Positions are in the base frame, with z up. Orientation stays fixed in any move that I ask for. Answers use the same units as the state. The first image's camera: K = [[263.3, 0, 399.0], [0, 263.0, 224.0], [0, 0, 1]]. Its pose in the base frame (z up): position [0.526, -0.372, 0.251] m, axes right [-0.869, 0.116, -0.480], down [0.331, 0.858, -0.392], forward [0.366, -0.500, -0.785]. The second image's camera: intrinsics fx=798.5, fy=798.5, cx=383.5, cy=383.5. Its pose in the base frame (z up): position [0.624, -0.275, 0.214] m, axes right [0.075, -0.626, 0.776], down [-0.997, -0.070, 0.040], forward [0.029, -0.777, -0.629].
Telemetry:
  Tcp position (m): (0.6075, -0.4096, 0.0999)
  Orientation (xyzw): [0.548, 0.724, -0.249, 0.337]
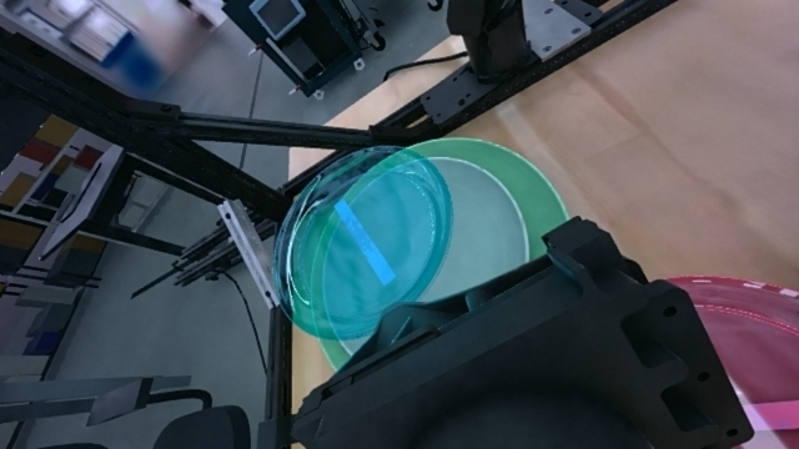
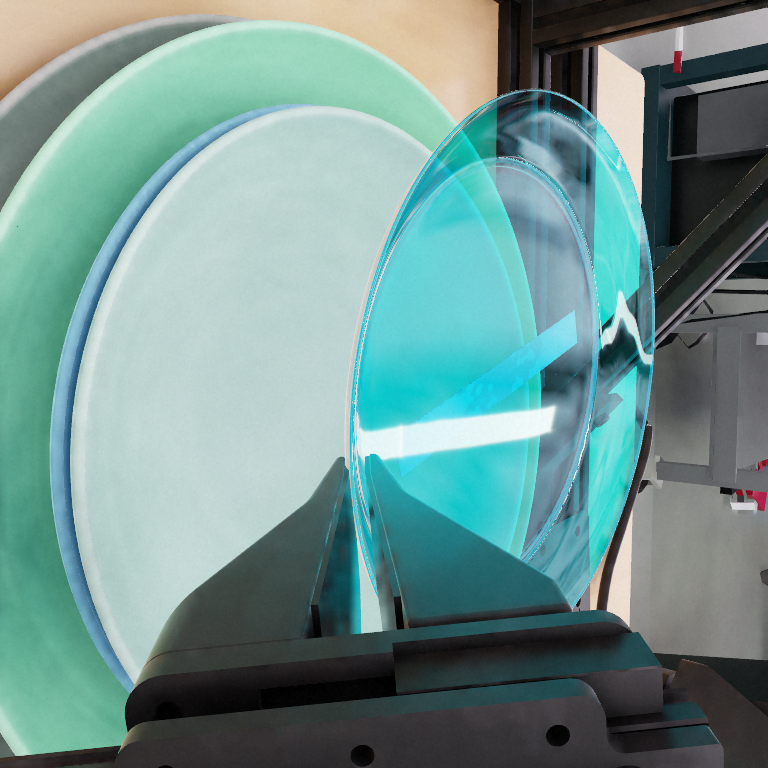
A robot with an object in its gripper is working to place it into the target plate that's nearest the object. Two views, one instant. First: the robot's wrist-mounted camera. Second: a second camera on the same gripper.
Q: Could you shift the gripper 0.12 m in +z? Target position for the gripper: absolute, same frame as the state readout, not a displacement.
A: (0.6075, -0.4096, 0.2199)
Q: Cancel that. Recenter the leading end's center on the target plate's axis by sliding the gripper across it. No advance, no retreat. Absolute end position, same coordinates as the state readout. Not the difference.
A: (0.5898, -0.4032, 0.0999)
